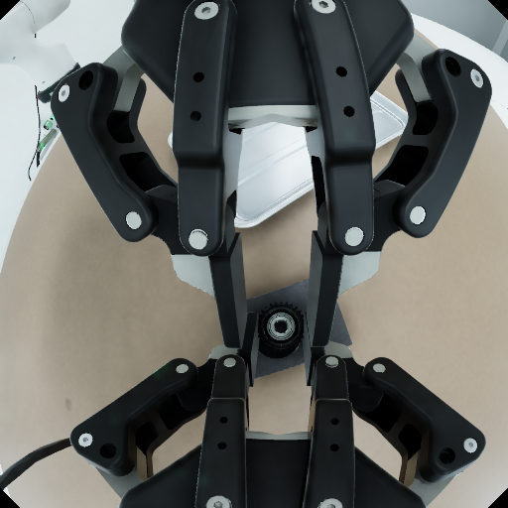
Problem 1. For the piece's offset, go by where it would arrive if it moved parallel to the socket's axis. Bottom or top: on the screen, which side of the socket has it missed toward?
top
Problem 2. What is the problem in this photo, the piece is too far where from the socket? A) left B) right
B
